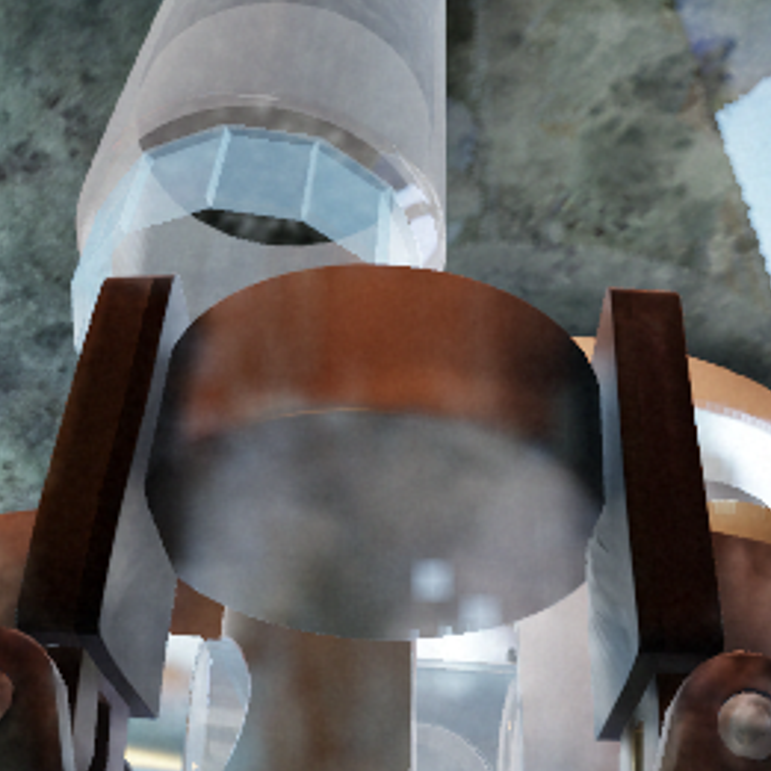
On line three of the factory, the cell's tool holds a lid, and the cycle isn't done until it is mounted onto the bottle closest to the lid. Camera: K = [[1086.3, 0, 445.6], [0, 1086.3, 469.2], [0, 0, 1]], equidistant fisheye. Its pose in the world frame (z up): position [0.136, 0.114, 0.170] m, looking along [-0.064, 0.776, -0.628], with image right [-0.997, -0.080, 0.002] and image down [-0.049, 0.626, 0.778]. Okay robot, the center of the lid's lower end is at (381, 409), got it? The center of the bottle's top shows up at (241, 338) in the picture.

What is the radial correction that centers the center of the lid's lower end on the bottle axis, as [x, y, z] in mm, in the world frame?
[14.9, 0.0, 0.0]
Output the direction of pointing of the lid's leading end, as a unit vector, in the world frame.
[-0.01, -0.11, -0.99]
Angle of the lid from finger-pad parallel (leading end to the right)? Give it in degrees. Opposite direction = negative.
+0.3
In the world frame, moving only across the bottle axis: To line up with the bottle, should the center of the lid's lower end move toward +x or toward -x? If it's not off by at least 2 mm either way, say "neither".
+x
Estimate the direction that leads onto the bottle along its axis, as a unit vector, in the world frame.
[0.00, 0.00, -1.00]
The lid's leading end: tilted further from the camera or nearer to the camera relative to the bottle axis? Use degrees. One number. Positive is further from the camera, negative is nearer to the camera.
-6.3
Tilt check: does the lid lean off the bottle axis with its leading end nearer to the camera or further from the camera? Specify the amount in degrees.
nearer, 6.3°
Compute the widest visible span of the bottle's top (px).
350 px
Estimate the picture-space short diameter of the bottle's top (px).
249 px
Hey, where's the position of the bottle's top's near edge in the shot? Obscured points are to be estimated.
(249, 198)
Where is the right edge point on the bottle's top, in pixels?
(416, 358)
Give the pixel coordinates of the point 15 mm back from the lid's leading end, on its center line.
(373, 544)
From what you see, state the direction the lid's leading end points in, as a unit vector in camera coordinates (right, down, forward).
[0.02, -0.84, 0.54]
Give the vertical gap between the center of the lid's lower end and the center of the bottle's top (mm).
9.0 mm
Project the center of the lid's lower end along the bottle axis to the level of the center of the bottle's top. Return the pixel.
(384, 345)
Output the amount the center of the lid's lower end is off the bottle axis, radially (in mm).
14.9 mm
